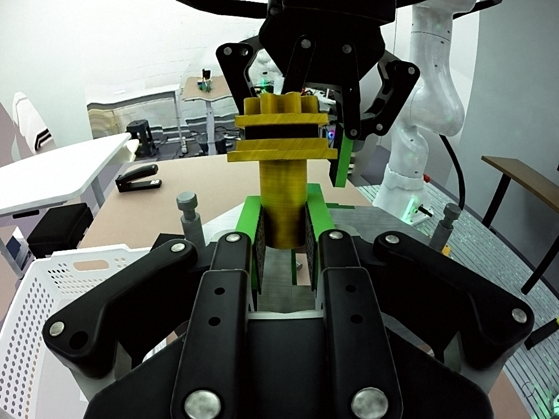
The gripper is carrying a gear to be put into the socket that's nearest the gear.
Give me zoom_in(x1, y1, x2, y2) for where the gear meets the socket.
zoom_in(120, 60, 420, 360)
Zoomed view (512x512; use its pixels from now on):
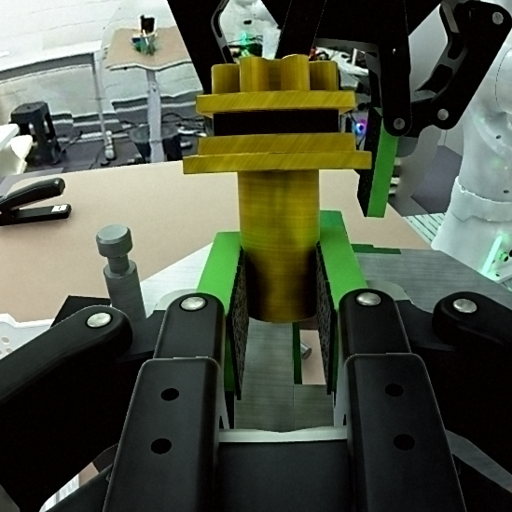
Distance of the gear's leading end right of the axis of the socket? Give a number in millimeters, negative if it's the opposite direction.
-21.7
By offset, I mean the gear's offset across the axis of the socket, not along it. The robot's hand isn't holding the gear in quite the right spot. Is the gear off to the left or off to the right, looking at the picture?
It's off to the left.
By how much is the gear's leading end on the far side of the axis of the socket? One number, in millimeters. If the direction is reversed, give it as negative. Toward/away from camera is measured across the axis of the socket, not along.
-4.4
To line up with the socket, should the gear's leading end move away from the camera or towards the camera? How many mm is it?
Away, 4.4 mm
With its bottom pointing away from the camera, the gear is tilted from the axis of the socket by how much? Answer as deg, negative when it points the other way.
-18
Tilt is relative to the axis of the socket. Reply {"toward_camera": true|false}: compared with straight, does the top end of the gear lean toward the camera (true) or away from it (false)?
{"toward_camera": false}
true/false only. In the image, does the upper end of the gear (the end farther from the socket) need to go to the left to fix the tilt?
false
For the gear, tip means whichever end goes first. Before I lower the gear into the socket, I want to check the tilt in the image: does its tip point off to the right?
Yes
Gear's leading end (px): (282,308)
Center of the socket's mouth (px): (349,339)
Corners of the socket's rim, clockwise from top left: (291,301), (392,303), (416,382), (293,383)
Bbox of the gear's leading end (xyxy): [244, 294, 319, 323]
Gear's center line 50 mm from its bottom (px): (276,132)
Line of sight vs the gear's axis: 67 degrees
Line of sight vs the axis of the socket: 46 degrees
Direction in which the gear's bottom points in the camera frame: [0.03, 0.96, 0.26]
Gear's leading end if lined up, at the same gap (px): (356,308)
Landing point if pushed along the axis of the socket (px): (279,340)
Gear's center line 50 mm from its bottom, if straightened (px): (291,141)
